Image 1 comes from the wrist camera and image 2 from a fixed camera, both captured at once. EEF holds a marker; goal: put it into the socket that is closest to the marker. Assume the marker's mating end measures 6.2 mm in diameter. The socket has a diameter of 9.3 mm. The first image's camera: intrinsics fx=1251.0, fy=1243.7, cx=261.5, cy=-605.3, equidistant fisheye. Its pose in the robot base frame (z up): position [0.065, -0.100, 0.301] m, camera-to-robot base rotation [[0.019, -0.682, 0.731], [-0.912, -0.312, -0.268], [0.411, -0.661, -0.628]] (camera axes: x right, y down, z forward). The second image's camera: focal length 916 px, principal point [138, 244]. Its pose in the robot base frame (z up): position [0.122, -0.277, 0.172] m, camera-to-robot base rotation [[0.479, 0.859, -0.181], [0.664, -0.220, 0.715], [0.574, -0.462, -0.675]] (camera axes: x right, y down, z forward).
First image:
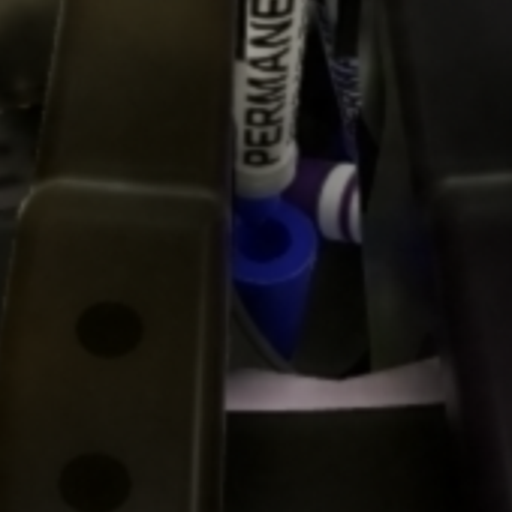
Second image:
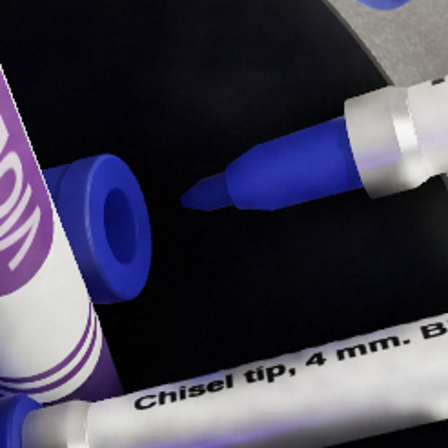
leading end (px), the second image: [182, 201]
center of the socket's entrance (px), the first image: [261, 238]
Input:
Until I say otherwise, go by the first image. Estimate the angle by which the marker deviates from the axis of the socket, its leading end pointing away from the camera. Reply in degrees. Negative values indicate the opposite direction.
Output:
+6
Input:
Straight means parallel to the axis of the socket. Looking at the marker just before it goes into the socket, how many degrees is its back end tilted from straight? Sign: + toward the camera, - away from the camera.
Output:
+6°
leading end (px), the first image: [251, 225]
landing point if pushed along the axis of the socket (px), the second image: [126, 212]
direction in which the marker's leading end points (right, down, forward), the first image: [-0.03, 0.89, 0.45]
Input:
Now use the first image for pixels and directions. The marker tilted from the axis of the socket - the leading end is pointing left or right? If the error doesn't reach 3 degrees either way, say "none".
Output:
none
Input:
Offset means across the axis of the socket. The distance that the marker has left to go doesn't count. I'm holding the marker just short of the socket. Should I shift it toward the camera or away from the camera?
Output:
I should shift it away from the camera.
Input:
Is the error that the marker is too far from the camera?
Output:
No
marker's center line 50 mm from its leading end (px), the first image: [261, 76]
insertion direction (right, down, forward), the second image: [-0.90, 0.15, 0.40]
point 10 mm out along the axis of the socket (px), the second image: [193, 214]
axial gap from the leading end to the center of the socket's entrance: 8.1 mm
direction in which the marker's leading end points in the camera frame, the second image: [-0.89, 0.24, 0.39]
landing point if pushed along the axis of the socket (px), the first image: [249, 247]
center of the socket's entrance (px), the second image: [121, 226]
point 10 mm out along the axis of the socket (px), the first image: [264, 210]
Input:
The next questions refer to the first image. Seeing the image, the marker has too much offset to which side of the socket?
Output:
The left
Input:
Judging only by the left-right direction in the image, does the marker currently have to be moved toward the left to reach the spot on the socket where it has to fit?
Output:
No
